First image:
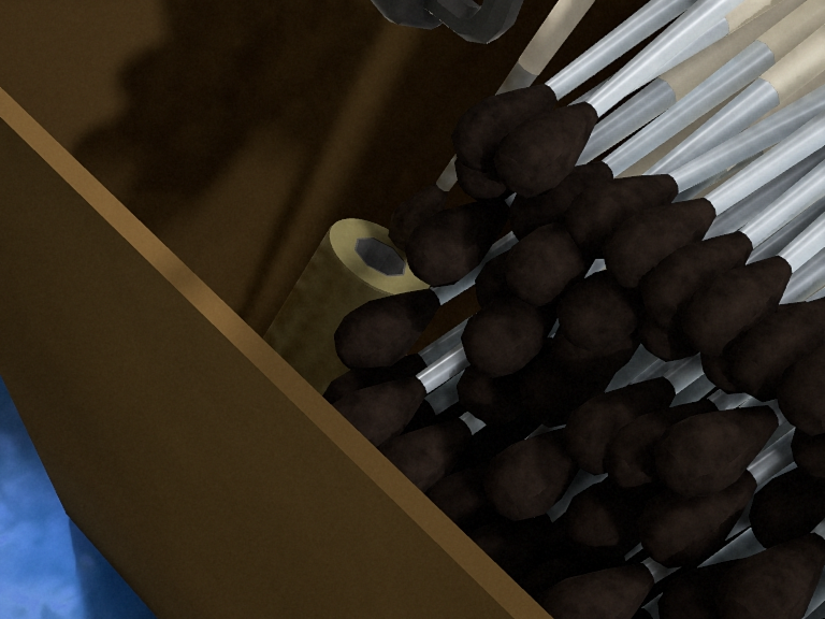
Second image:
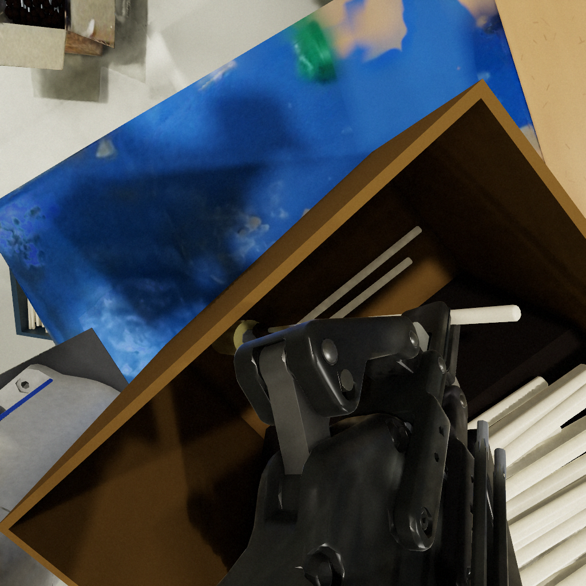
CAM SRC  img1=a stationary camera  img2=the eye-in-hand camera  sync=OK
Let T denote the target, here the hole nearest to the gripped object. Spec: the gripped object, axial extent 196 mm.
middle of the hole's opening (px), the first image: [380, 256]
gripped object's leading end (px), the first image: [399, 245]
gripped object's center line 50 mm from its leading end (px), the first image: [510, 92]
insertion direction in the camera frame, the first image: [-0.47, 0.72, 0.51]
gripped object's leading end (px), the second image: [256, 331]
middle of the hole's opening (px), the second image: [250, 338]
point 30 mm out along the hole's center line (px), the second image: [269, 339]
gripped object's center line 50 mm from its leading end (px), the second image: [293, 328]
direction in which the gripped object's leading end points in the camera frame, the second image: [-0.58, 0.11, 0.81]
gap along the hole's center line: 2 mm
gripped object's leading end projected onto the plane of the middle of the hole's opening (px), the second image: [255, 331]
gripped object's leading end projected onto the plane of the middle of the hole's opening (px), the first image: [396, 251]
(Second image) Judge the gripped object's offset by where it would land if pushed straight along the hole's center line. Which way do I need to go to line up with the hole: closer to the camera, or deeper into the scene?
Closer to the camera.
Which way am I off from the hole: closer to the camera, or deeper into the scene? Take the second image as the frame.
Deeper into the scene.
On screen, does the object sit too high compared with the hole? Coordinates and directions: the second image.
Yes
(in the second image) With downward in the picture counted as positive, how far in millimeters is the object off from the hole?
-6 mm
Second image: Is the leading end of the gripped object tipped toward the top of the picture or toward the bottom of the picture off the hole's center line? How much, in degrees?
down, 2.1 degrees
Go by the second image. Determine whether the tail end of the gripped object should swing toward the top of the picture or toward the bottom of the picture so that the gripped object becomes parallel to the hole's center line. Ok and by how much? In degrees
down, 2.1 degrees
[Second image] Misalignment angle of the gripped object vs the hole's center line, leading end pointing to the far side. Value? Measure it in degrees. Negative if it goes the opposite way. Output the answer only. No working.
-3.4
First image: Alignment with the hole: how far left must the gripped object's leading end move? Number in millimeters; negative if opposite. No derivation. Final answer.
3
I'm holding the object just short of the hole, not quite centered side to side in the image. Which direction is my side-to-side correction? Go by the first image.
Leftward.
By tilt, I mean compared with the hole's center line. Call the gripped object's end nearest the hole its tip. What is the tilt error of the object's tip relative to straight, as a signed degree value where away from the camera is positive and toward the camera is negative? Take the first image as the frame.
-2.7°
